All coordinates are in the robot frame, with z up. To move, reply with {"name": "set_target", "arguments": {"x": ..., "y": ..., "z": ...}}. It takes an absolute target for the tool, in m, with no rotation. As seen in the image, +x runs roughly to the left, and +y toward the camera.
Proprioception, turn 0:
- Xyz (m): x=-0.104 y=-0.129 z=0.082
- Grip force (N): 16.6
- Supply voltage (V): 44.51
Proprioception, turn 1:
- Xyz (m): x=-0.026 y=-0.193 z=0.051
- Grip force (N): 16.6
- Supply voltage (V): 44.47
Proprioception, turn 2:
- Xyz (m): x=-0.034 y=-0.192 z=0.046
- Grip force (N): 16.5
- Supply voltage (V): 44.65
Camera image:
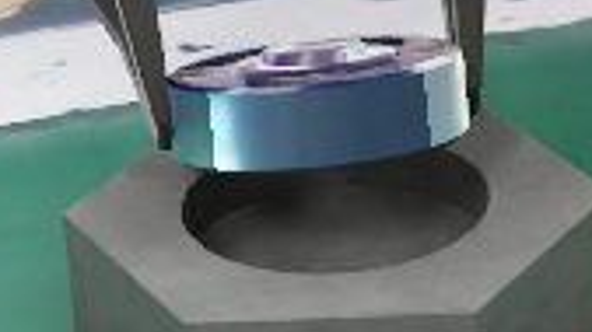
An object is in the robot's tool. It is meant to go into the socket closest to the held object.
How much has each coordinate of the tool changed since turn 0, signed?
x=0.070 y=-0.063 z=-0.036
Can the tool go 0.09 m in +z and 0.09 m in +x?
{"name": "set_target", "arguments": {"x": 0.056, "y": -0.192, "z": 0.136}}
